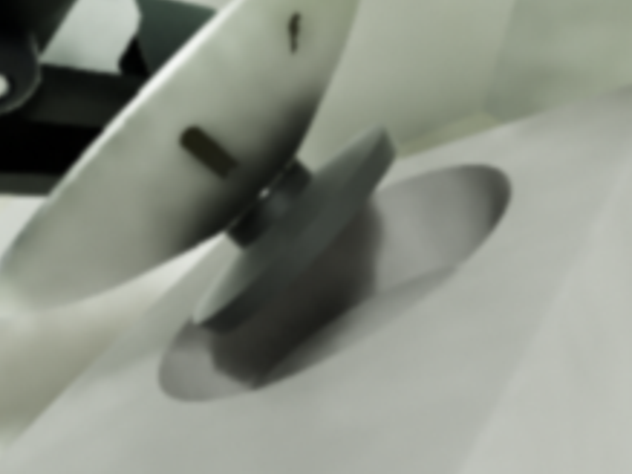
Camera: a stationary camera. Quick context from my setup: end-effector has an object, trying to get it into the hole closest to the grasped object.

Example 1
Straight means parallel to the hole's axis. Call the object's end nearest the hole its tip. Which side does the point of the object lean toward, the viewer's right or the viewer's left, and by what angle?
The viewer's right, 15°
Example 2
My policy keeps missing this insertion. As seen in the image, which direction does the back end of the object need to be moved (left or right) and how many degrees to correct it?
Right, 15 degrees
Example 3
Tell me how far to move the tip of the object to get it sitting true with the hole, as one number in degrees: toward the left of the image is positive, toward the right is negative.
15°
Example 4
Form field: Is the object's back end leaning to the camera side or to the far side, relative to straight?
The back end leans 6° to the far side.
